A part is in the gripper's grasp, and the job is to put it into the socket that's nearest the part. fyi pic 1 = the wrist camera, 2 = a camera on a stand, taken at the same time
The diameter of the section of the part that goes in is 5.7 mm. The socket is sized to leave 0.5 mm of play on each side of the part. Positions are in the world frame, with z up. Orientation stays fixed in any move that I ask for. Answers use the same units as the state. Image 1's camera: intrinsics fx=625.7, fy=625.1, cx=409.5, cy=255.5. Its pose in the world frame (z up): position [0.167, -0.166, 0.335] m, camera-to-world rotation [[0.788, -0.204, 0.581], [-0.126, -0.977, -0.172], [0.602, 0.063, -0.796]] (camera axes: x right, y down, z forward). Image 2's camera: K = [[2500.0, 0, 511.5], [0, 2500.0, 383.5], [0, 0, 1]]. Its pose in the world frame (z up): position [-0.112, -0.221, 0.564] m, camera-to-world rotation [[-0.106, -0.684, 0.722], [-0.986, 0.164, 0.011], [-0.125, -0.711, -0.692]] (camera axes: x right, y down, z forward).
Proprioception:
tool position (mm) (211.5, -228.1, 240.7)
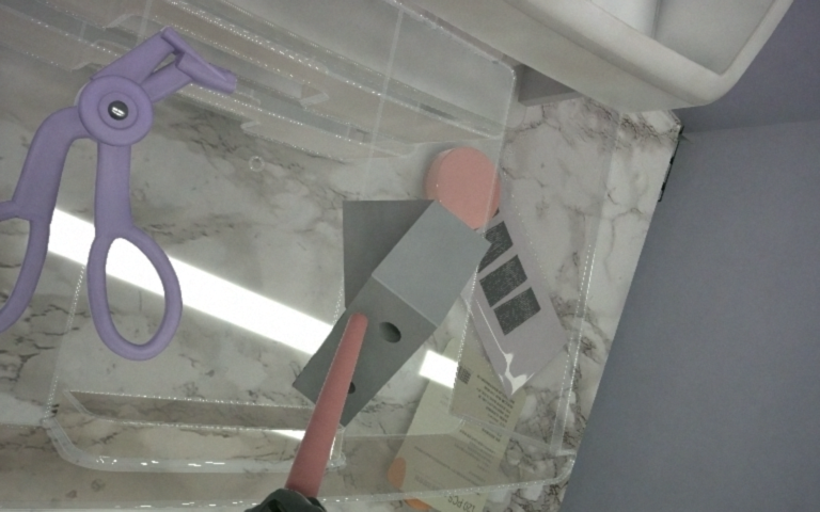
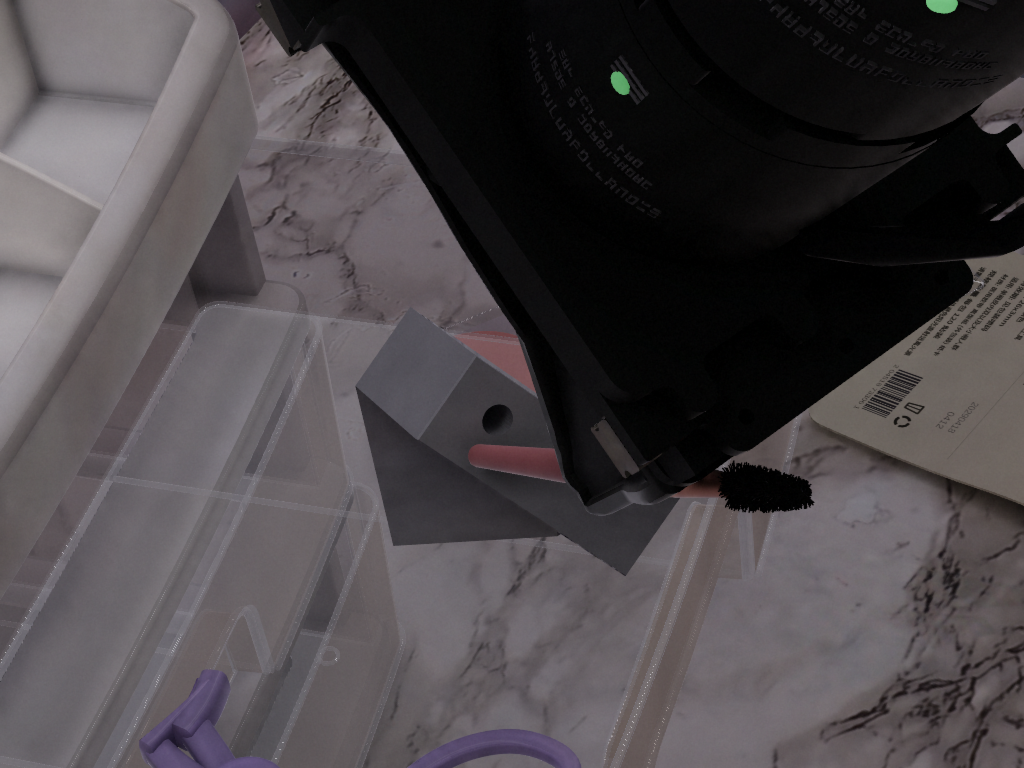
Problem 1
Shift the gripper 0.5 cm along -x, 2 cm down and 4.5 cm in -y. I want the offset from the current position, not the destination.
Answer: (-5.0, -45.0, -20.0)

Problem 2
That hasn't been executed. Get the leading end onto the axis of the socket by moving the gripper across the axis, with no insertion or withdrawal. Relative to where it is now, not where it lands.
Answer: (3.9, -6.3, 3.6)
